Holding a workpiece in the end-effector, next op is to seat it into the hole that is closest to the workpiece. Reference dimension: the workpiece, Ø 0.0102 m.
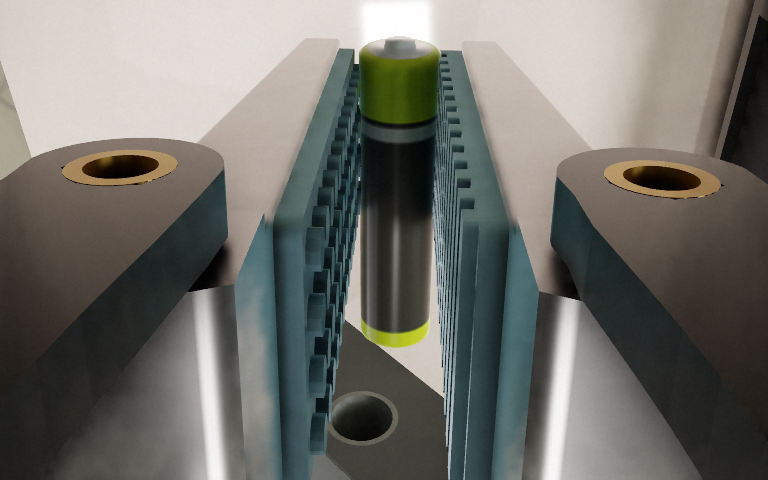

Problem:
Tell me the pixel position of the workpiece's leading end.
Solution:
(394, 329)
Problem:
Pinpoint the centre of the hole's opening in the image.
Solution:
(361, 417)
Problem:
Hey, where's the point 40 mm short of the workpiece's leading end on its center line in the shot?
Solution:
(399, 73)
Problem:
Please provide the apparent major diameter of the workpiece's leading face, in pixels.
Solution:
69 px
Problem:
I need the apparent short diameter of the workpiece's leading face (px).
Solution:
41 px
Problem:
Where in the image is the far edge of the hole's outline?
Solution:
(362, 395)
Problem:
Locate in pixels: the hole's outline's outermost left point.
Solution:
(330, 417)
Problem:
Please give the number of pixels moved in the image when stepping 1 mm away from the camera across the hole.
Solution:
4.2
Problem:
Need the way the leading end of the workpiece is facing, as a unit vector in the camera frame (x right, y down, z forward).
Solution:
[-0.01, 0.86, 0.51]
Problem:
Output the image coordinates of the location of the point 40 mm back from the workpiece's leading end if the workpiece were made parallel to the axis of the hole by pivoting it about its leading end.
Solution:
(396, 83)
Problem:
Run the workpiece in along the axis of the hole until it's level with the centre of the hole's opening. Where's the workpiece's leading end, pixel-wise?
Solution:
(393, 458)
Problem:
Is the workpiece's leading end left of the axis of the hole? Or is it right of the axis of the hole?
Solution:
right
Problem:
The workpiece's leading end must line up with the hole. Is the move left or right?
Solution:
left
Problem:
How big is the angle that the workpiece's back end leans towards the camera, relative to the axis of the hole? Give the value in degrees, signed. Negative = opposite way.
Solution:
-4
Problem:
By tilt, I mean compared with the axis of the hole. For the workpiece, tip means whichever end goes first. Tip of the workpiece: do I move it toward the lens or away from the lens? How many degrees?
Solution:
Away from the lens, 4°
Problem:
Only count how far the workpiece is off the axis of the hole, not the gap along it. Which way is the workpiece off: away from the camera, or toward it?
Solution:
toward
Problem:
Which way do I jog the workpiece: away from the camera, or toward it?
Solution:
away
